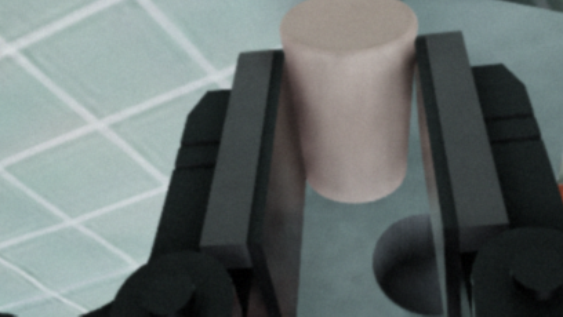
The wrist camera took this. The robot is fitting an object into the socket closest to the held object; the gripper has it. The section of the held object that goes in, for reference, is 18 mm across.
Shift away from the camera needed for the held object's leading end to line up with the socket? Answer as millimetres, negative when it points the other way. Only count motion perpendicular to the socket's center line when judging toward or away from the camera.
2.5
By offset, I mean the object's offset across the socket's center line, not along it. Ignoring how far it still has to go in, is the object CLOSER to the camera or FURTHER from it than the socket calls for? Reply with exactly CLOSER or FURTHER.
CLOSER
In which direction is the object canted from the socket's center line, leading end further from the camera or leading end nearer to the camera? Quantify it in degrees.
nearer, 14 degrees
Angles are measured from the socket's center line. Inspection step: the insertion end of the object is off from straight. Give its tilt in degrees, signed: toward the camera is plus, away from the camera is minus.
14°
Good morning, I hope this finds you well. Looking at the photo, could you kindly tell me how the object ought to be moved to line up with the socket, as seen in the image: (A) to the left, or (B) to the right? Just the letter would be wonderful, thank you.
B
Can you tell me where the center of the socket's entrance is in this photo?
(429, 262)
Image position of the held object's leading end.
(355, 171)
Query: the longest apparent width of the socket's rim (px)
116 px
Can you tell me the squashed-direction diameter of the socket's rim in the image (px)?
101 px
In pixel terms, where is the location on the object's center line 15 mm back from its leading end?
(351, 91)
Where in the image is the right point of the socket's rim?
(487, 263)
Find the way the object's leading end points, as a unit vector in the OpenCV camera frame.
[0.06, 0.86, 0.51]
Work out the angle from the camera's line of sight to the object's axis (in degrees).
51 degrees
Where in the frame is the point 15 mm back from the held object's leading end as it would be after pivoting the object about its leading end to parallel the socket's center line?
(351, 108)
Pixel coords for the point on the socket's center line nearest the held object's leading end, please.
(434, 159)
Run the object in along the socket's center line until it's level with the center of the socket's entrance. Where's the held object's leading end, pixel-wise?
(362, 272)
